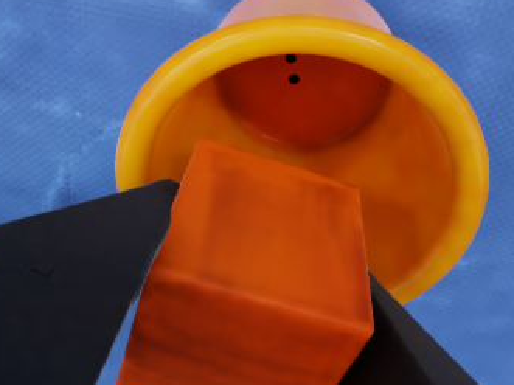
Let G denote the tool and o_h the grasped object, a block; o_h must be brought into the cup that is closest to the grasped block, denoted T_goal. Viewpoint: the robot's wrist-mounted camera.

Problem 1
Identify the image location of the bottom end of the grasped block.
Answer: [257, 217]
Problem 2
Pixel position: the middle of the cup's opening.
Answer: [299, 201]
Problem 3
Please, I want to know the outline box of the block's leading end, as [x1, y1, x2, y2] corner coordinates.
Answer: [166, 133, 360, 287]
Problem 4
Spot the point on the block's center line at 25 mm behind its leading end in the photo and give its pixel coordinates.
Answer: [233, 365]
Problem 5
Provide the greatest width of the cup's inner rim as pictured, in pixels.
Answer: 315 px
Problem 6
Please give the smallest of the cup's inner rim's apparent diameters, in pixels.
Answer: 258 px
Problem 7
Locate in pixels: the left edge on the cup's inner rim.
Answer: [145, 182]
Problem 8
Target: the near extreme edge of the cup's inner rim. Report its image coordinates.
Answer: [320, 54]
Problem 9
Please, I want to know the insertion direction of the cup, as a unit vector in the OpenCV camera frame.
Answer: [0.08, -0.43, 0.90]
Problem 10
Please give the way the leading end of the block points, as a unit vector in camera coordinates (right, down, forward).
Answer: [0.07, -0.49, 0.87]
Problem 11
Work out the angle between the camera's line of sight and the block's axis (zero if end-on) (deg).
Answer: 43 degrees
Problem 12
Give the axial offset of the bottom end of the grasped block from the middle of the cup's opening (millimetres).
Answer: 1.2 mm
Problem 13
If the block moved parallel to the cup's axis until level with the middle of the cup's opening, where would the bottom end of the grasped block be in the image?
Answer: [258, 212]
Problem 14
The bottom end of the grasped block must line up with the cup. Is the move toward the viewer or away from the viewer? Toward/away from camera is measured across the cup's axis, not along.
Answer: toward
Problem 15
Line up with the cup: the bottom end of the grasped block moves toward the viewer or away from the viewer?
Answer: toward
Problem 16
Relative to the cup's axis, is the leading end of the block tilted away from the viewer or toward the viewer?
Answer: toward
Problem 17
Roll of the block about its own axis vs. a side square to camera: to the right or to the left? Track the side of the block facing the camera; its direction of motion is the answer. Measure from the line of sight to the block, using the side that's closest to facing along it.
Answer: right
